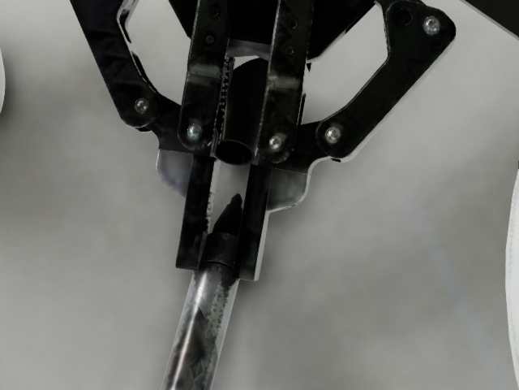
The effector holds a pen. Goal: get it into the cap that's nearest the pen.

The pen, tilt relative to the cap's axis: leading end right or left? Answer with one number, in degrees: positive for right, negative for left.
1

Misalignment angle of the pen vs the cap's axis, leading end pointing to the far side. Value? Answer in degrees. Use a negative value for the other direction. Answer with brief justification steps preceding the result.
If it were straight, the pen would be seen about 58° from end-on
It's seen about 50° from end-on
Its rear end leans 58 - 50 = 8° to the near side, so its leading end points to the far side
Answer: 8

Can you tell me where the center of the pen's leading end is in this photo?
(238, 194)

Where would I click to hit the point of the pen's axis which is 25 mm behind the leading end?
(223, 249)

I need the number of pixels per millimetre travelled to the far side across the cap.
1.6

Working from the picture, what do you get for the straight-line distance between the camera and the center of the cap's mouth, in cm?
64.8 cm

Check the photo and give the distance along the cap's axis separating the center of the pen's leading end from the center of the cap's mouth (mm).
16.6

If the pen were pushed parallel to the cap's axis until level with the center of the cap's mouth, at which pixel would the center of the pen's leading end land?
(247, 154)
